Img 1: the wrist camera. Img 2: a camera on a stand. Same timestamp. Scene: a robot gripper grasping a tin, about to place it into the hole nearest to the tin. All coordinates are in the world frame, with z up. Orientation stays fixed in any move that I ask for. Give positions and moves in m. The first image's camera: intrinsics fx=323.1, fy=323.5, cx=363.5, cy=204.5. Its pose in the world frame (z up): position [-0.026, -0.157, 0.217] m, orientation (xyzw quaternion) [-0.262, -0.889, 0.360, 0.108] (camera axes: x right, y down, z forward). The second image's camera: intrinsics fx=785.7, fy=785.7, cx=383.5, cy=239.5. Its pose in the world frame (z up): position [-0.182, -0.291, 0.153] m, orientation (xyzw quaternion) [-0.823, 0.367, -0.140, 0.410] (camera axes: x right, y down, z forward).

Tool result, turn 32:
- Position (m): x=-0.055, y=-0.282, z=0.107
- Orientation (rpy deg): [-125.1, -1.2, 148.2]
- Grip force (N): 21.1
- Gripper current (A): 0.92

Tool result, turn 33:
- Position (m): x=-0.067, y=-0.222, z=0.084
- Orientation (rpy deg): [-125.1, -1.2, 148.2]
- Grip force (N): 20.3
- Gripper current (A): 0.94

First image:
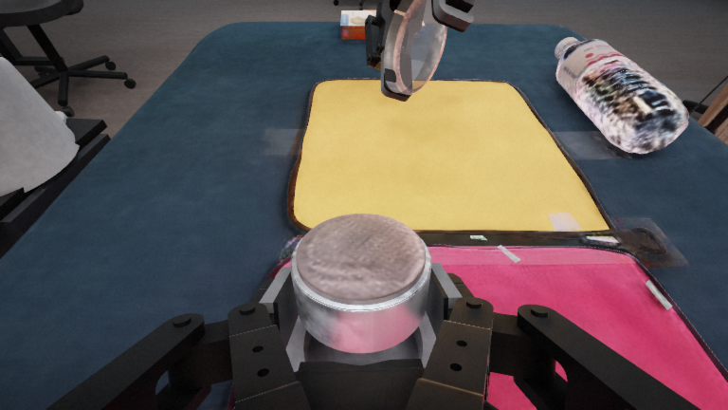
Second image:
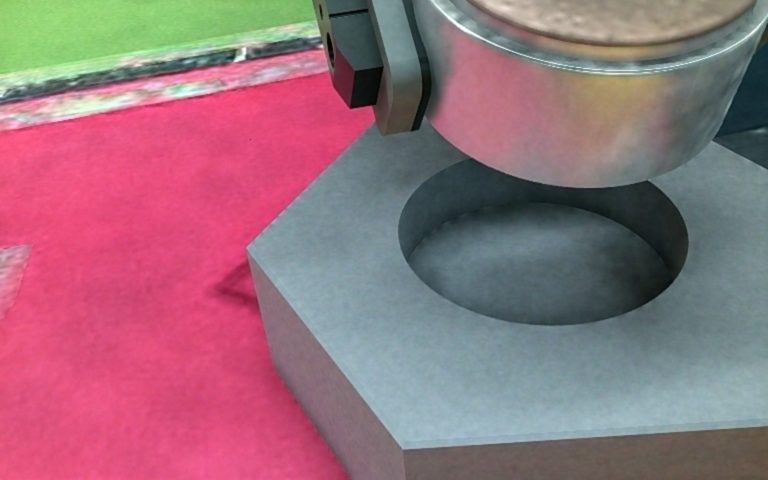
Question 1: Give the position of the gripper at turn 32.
x=-0.055, y=-0.282, z=0.107
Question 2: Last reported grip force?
20.3 N
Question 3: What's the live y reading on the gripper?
-0.222 m
